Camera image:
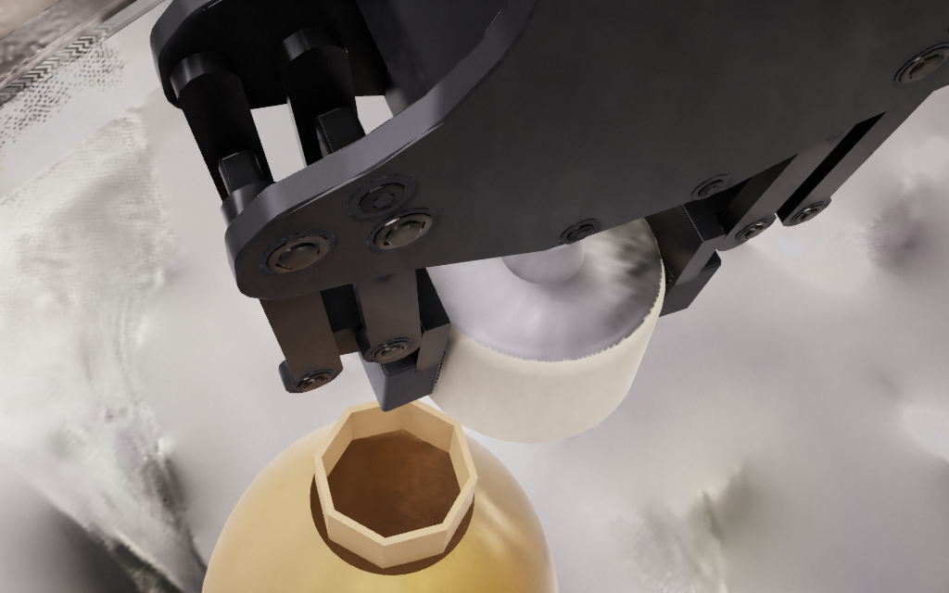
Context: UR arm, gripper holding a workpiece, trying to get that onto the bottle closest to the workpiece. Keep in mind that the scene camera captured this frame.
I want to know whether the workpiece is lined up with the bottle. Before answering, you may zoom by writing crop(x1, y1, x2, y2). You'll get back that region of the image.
crop(160, 43, 710, 593)
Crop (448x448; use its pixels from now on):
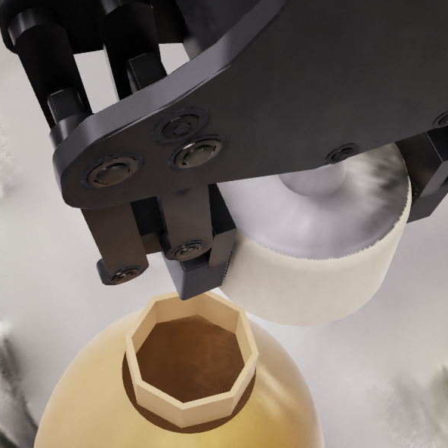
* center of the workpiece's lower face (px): (295, 244)
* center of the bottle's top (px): (191, 345)
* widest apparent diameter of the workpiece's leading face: 188 px
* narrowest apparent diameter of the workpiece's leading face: 159 px
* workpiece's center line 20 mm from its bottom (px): (308, 185)
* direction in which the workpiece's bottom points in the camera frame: [-0.08, 0.55, 0.83]
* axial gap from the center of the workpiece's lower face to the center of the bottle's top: 44.0 mm
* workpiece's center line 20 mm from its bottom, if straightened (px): (309, 187)
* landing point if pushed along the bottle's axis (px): (271, 336)
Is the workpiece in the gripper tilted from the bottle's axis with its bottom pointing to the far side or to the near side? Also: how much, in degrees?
near side, 1°
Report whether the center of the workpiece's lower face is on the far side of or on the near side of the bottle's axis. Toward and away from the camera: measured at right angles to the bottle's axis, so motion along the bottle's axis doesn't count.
far side
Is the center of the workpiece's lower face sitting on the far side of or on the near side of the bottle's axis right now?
far side
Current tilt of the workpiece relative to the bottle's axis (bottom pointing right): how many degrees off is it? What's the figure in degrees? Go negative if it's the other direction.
1
